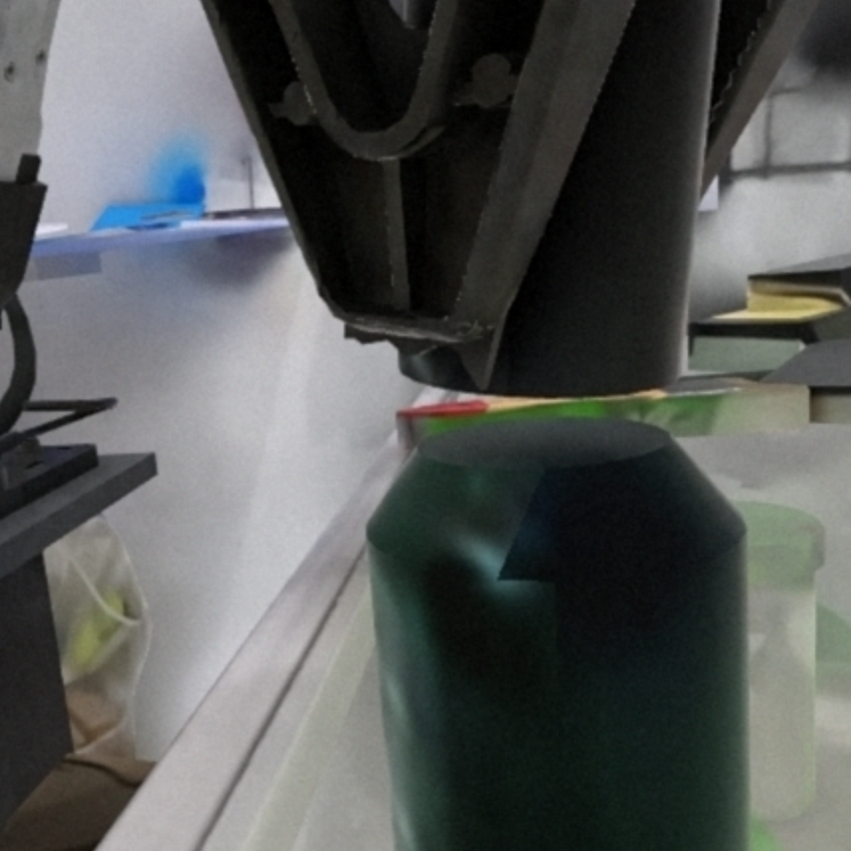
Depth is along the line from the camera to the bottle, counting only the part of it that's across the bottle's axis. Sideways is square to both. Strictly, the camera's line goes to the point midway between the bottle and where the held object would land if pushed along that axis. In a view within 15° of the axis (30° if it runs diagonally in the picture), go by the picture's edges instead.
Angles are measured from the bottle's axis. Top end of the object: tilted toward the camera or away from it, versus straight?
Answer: Toward
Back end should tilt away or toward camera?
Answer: away
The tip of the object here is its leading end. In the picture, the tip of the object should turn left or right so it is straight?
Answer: right
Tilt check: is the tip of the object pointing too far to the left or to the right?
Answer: left
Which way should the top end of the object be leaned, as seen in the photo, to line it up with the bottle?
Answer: Left
